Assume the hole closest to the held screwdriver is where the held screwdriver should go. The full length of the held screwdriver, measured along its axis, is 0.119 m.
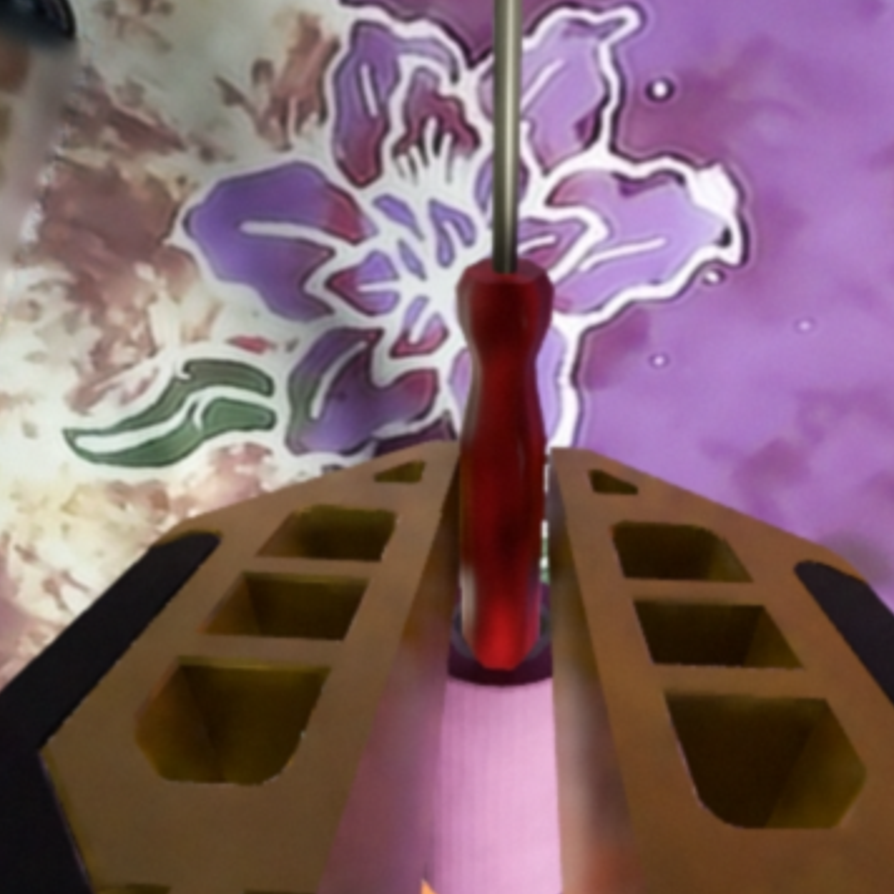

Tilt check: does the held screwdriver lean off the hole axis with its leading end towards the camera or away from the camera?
away
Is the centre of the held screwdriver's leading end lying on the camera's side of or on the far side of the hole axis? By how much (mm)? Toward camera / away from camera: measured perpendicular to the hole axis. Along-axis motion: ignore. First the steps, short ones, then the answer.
Leading end at (500, 649), hole at (500, 623)
Gap along the axis ≈ 2.6 mm
Pushed straight in, it lands at (500, 665)
Its miss has a component of 41.9 px towards the camera
Scale that way ≈ 4.42 px/mm
Offset = 41.9 / 4.42 = 9.5 mm
Answer: 9.5 mm to the camera's side
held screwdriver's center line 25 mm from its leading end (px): (501, 508)
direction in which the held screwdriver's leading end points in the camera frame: [-0.01, 0.92, 0.39]
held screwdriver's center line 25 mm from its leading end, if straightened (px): (503, 488)
